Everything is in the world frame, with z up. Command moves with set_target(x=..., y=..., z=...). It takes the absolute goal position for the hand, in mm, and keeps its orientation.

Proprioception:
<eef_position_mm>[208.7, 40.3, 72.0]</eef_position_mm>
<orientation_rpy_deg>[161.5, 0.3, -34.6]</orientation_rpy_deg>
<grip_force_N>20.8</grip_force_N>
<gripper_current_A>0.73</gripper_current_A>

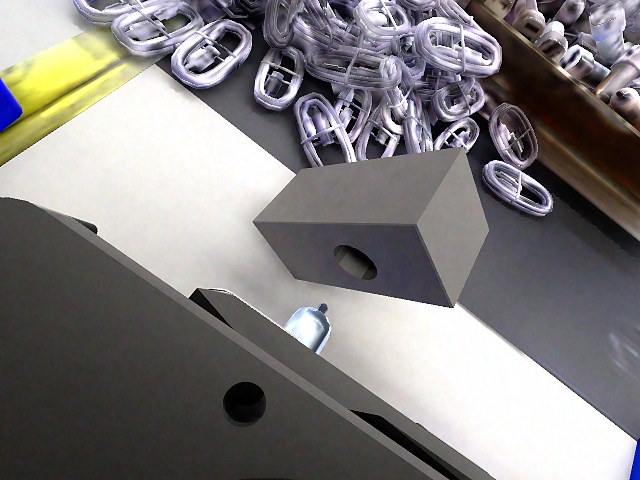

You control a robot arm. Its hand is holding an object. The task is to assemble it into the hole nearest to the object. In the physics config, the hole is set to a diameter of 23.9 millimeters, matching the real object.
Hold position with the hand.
set_target(x=208.7, y=40.3, z=72.0)
